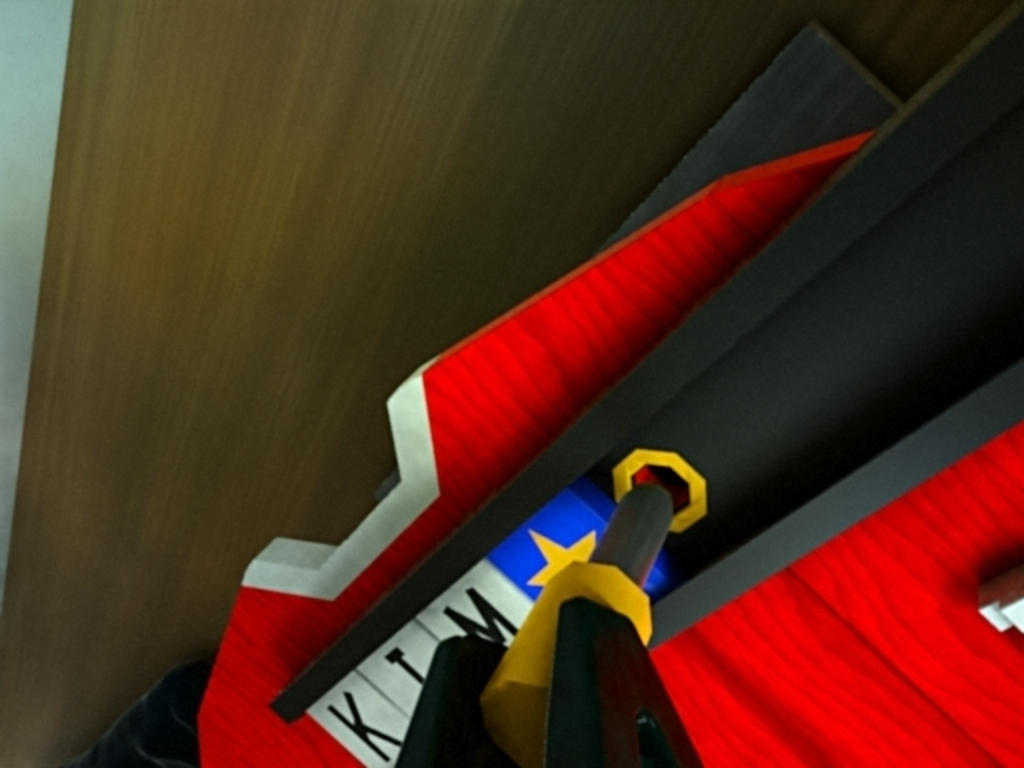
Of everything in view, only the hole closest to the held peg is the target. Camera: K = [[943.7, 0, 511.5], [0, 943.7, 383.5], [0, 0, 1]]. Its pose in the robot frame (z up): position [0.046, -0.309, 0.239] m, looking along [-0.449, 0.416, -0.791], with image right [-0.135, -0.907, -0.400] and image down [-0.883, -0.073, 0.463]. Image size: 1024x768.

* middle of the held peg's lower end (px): [652, 498]
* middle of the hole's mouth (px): [659, 491]
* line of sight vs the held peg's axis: 37 deg
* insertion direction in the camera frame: [0.40, -0.46, 0.79]
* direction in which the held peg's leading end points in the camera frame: [0.39, -0.44, 0.81]
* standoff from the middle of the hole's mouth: 11.0 mm
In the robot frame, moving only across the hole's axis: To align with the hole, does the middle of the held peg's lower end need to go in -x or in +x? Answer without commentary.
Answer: -x
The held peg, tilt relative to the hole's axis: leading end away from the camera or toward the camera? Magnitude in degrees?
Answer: away, 2 deg
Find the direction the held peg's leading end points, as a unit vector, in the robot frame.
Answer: [-0.02, 0.01, -1.00]
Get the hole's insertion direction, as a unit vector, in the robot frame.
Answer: [0.00, 0.00, -1.00]
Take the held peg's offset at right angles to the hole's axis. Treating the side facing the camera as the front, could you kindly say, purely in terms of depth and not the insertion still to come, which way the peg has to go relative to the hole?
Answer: Toward the back
